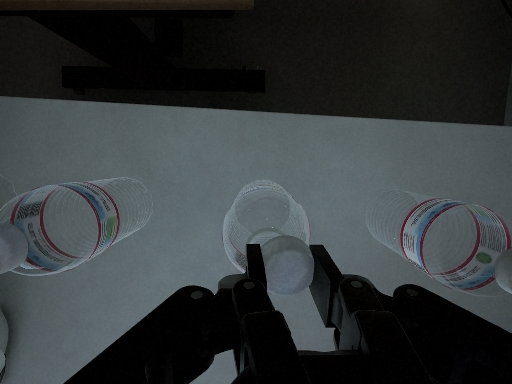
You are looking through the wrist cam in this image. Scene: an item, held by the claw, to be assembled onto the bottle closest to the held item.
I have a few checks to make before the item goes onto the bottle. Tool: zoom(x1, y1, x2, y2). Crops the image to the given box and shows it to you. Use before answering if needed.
zoom(230, 180, 360, 310)
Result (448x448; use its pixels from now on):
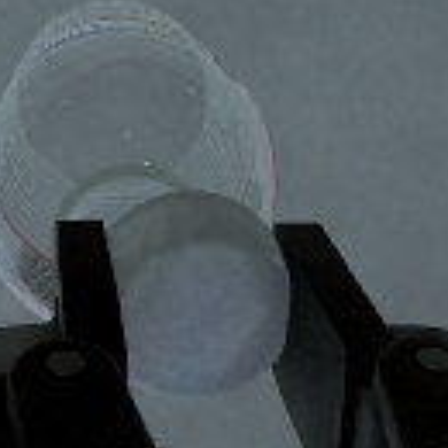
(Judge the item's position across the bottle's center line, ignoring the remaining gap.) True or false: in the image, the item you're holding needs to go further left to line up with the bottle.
True
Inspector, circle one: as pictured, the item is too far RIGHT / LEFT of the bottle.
Right
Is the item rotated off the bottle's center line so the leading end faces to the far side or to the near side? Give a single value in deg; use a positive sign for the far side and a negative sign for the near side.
-12
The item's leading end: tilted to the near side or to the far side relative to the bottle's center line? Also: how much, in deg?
12° to the near side
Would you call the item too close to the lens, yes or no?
Yes
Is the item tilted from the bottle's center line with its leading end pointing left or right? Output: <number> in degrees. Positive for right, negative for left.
-1
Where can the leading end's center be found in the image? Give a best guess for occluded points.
[186, 277]
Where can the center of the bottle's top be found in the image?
[134, 263]
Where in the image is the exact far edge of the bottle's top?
[147, 330]
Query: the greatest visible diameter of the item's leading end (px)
193
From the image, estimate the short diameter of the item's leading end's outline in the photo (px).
170
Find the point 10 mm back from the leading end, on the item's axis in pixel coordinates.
[195, 313]
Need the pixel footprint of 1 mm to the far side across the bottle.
6.1
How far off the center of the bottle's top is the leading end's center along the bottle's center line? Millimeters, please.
14.6 mm
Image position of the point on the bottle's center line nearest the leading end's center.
[138, 292]
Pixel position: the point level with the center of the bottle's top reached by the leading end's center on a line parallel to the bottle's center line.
[178, 249]
